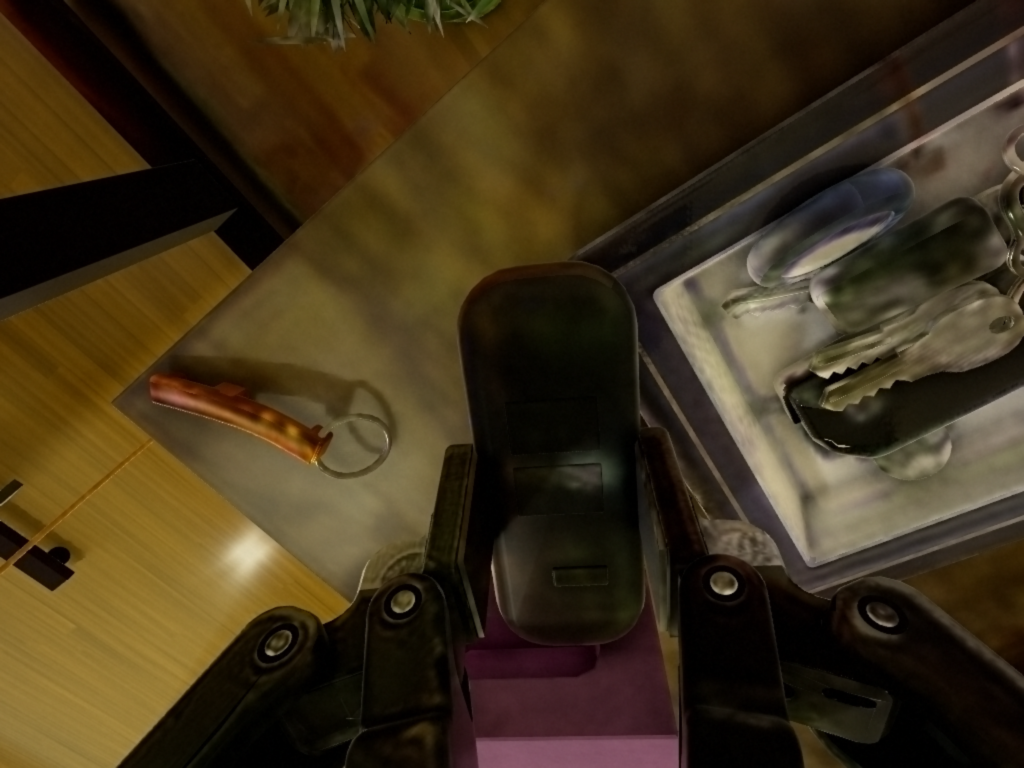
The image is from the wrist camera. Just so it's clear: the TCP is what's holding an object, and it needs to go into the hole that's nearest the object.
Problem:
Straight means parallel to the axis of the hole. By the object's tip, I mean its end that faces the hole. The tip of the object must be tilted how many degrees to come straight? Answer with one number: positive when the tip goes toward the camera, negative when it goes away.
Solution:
-6°
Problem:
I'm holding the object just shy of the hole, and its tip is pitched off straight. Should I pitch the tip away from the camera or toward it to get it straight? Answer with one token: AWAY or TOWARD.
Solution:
AWAY
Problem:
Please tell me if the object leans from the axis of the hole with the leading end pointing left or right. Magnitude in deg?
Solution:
left, 1°
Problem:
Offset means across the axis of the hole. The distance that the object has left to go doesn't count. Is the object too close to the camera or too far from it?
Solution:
Too close
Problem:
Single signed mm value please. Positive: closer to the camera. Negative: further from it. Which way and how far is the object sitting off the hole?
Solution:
1.3
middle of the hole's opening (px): (518, 645)
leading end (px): (573, 634)
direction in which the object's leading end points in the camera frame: [0.11, 0.93, 0.36]
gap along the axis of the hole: 2.4 mm
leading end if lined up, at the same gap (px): (516, 638)
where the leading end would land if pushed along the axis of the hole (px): (574, 640)
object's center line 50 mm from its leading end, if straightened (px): (555, 476)
